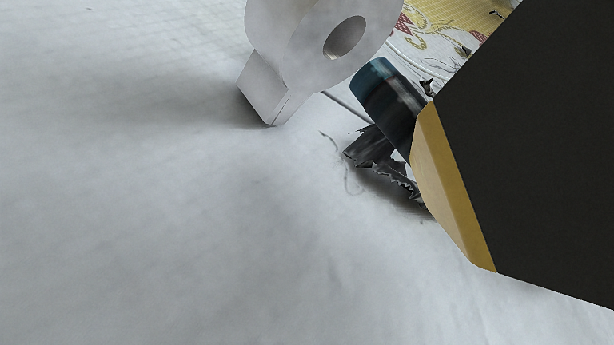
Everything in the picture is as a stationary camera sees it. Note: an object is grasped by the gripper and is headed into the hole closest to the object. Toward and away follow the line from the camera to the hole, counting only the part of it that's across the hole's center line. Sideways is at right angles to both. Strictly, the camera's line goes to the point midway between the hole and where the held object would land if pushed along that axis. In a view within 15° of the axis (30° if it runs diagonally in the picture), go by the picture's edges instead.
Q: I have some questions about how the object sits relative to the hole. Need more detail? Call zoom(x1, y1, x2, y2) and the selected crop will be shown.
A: zoom(280, 0, 470, 190)
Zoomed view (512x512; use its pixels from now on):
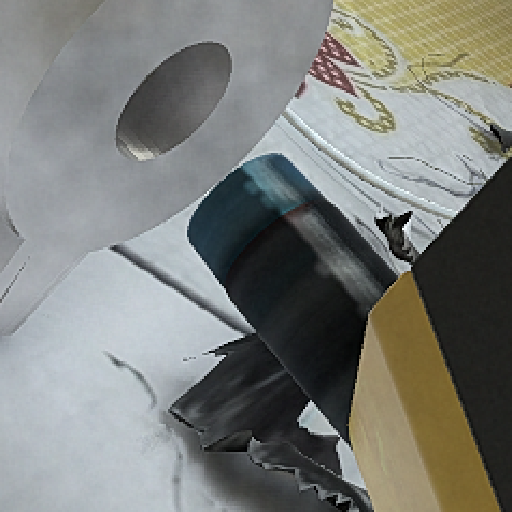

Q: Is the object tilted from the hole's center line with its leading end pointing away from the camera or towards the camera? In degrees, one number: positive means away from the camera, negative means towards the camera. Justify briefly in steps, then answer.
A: If it were straight, the object would be seen about 65° from end-on
It's seen about 67° from end-on
Its tail end leans 67 - 65 = 2° away from the camera, so its leading end points towards the camera
Answer: -2

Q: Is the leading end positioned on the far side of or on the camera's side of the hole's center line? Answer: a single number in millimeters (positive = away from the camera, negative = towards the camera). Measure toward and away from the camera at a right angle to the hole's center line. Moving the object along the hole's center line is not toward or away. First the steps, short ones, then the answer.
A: Leading end at (237, 200), hole at (174, 103)
Gap along the axis ≈ 13.7 mm
Pushed straight in, it lands at (168, 124)
Its miss has a component of 10.9 px away from the camera
Scale that way ≈ 4.19 px/mm
Offset = 10.9 / 4.19 = 2.6 mm
Answer: 2.6

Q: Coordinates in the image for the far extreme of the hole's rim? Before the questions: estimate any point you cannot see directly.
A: (197, 129)

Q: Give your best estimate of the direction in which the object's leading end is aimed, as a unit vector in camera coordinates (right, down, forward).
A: [-0.55, -0.78, 0.31]
